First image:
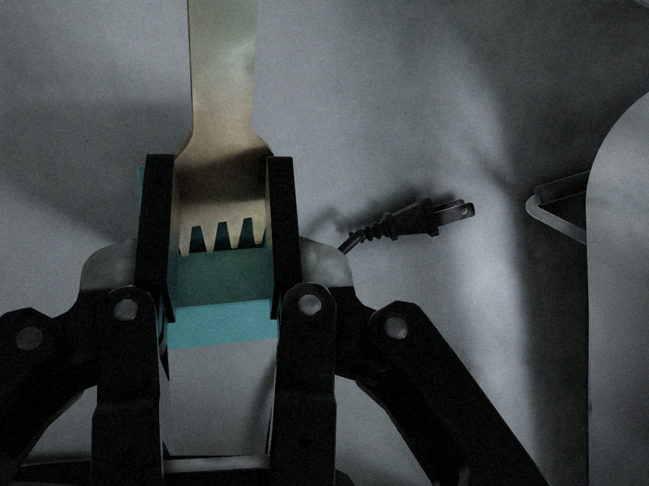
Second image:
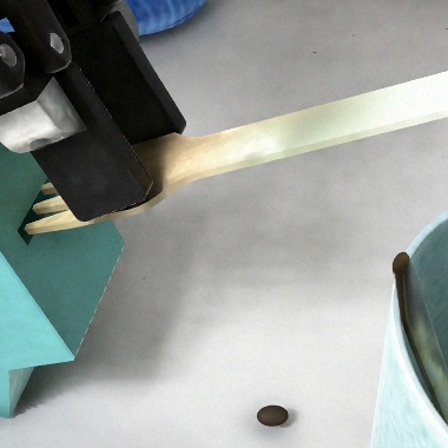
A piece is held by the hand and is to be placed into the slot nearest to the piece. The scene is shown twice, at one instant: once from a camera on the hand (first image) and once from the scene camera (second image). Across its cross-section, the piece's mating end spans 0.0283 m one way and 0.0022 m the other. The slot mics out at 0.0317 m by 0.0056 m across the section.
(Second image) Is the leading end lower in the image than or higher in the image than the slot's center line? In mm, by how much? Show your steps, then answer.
Leading end at [39, 199], slot at [43, 201]
Gap along the axis ≈ 0.3 mm
Pushed straight in, it lands at [38, 199]
Its miss has a component of 2.4 px toward the top of the picture
Scale that way ≈ 3.6 px/mm
Offset = 2.4 / 3.6 = 0.7 mm
Final answer: 0.7 mm higher

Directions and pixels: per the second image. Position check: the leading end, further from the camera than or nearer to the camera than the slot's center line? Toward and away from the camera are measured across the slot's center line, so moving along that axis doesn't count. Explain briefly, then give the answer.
The second image: leading end at [39, 199], slot at [43, 201]
The first image: leading end at [221, 247], slot at [216, 244]
Let g be the gap along the axis, d the offset away from the second image's camera, and s the offset downward in the second image
s ≈ -0.7 mm
In the second image it looks -1.0 mm out along the axis: 0.83 g + 0.56 d = -1.0
In the first image it looks 1.6 mm across the axis (right is positive): -0.88 d + 0.47 s = 1.6
Solving: g = 0.3 mm, d = -2.2 mm
Final answer: nearer

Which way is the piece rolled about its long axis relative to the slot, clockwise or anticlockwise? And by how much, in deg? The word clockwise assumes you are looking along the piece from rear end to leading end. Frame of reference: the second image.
7° anticlockwise

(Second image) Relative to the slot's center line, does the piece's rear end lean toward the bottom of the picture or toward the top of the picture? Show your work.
Leading end at [39, 199]
50 mm back along its center line: [195, 158]
If it were straight, that would be at [198, 164]
The difference has a component of 6.5 px toward the top of the picture
At about 3.87 px/mm, that's 6.5 / 3.87 = 1.7 mm
Its rear end leans asin(1.7 / 50) = 2° that way, so its leading end points toward the bottom of the picture
Final answer: up

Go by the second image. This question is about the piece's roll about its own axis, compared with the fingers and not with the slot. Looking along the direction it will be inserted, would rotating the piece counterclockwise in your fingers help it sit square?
No

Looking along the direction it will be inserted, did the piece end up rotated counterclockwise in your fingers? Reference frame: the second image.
Yes

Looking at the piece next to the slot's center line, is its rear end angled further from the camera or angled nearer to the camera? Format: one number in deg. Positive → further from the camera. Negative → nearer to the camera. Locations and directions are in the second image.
-1

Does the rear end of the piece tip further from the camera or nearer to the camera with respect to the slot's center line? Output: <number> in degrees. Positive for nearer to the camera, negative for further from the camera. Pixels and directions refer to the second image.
+1
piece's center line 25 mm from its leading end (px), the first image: [221, 194]
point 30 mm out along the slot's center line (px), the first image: [215, 175]
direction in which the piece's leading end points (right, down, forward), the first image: [-0.14, 0.60, 0.79]
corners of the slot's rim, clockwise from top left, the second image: [57, 159], [67, 174], [27, 246], [17, 230]
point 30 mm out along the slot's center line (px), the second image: [135, 181]
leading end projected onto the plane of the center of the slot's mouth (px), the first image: [221, 248]
